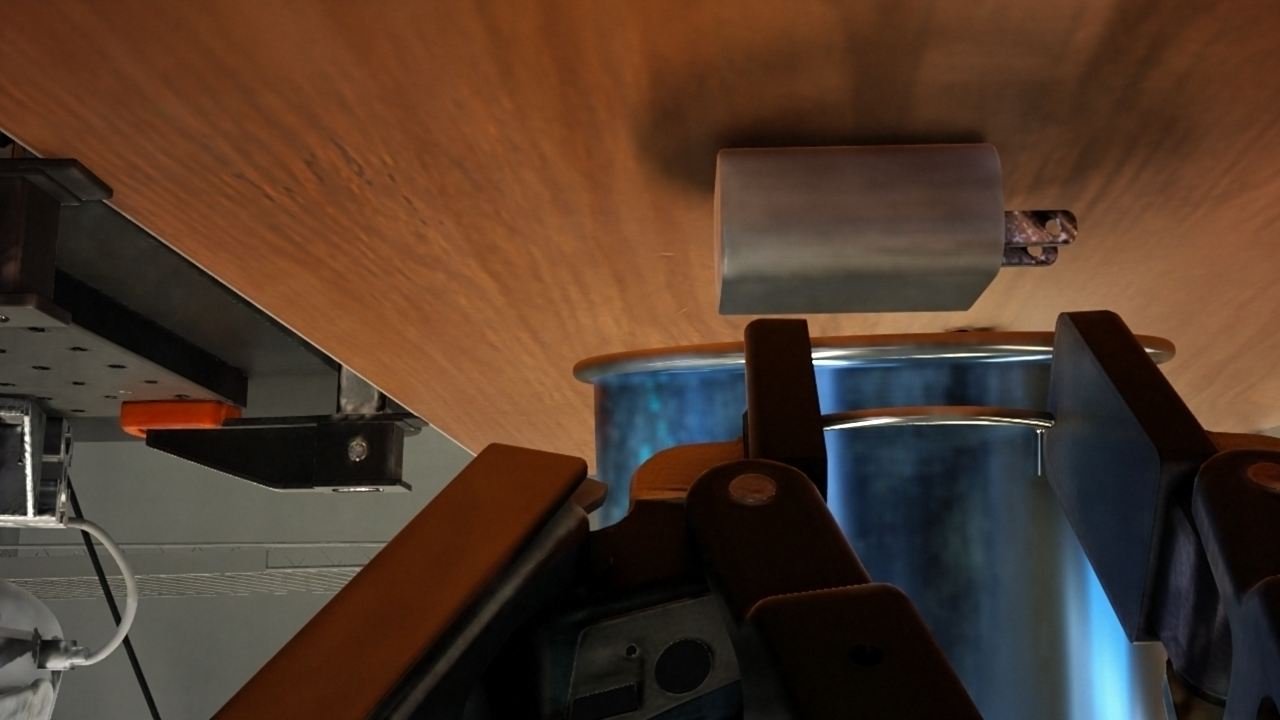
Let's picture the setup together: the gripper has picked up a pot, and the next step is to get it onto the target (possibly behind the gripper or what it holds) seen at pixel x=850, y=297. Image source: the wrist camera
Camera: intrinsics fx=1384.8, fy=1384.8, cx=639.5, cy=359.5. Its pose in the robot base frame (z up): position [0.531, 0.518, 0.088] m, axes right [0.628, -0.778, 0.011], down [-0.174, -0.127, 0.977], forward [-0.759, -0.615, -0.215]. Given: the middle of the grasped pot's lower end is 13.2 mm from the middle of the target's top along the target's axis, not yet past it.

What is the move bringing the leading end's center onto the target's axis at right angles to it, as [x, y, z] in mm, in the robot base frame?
[-9.5, -8.2, 0.0]

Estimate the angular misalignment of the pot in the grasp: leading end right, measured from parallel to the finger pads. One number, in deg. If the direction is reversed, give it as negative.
-1

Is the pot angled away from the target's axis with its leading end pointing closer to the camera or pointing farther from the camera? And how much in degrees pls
9 deg closer

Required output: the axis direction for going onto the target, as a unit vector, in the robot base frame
[0.00, 0.00, -1.00]

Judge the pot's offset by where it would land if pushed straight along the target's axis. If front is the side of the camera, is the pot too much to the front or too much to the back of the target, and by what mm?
Too much to the front, 12.4 mm.

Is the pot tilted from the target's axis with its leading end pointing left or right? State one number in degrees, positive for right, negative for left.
1

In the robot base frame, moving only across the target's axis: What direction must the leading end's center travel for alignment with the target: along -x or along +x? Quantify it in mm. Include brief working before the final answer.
Move right ≈ -1.6 mm, along [0.75, -0.67, 0.00]
Move farther from the camera ≈ 12.4 mm, along [-0.67, -0.75, 0.00]
x: -1.6 × 0.75 + 12.4 × -0.67 = -9.5 mm
Answer: 9.5 mm -x

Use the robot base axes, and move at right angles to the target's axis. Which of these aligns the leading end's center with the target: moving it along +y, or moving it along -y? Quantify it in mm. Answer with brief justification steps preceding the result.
Move right ≈ -1.6 mm, along [0.75, -0.67, 0.00]
Move farther from the camera ≈ 12.4 mm, along [-0.67, -0.75, 0.00]
y: -1.6 × -0.67 + 12.4 × -0.75 = -8.2 mm
Answer: 8.2 mm -y

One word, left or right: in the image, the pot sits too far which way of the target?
right

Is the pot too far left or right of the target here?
right
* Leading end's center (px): [862, 354]
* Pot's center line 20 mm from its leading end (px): [867, 475]
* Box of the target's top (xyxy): [714, 271, 1005, 320]
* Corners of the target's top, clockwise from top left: [718, 276], [1005, 271], [968, 315], [714, 320]
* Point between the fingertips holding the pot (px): [921, 384]
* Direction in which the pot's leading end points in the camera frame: [-0.03, -1.00, 0.06]
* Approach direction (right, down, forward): [-0.01, -0.98, 0.22]
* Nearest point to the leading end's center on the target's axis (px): [854, 370]
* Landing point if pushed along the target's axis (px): [859, 278]
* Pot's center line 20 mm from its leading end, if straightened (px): [868, 474]
